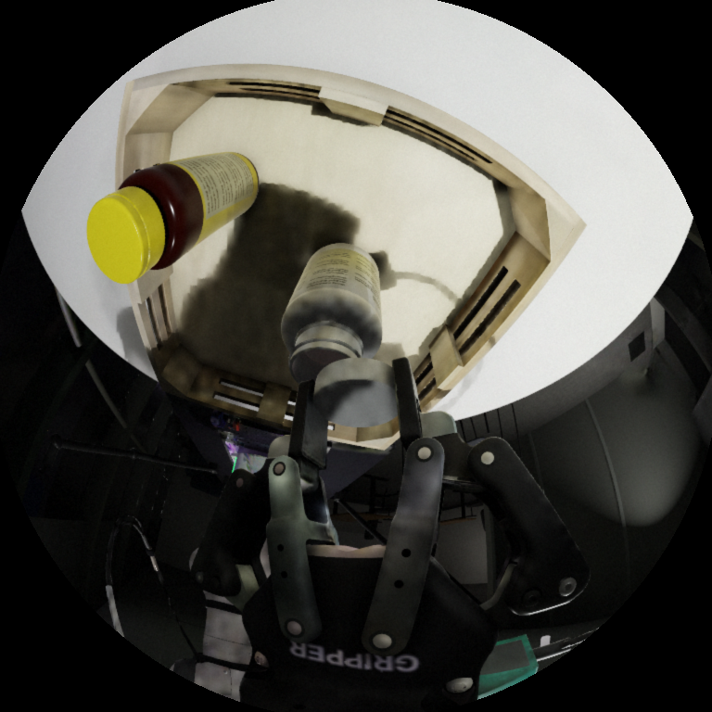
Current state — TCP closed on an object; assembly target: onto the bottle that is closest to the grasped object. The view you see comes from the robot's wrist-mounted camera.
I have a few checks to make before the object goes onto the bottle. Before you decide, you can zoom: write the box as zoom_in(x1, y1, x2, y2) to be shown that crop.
zoom_in(240, 240, 500, 500)
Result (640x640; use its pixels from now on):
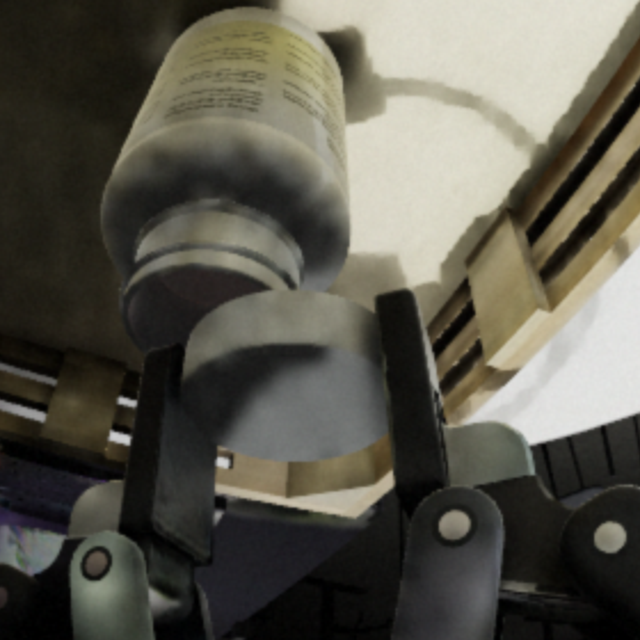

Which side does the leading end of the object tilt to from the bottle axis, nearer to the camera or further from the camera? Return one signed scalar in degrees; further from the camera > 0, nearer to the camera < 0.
-0.5

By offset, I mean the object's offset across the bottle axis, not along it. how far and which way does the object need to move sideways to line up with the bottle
17.0 mm left

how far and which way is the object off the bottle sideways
17.0 mm right

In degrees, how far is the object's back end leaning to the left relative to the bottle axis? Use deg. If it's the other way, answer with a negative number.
-1.2

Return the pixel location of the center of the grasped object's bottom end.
(293, 362)

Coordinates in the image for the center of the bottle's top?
(207, 328)

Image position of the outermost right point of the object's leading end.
(396, 370)

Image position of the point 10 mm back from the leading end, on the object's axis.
(291, 406)

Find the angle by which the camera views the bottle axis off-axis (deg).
50.5

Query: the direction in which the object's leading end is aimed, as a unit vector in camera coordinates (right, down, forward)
[0.03, -0.72, 0.69]

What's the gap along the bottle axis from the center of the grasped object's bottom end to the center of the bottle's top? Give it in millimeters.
6.1 mm

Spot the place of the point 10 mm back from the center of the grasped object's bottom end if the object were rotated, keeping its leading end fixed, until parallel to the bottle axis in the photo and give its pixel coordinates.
(290, 406)

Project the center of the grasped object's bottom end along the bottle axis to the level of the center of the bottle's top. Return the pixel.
(294, 337)
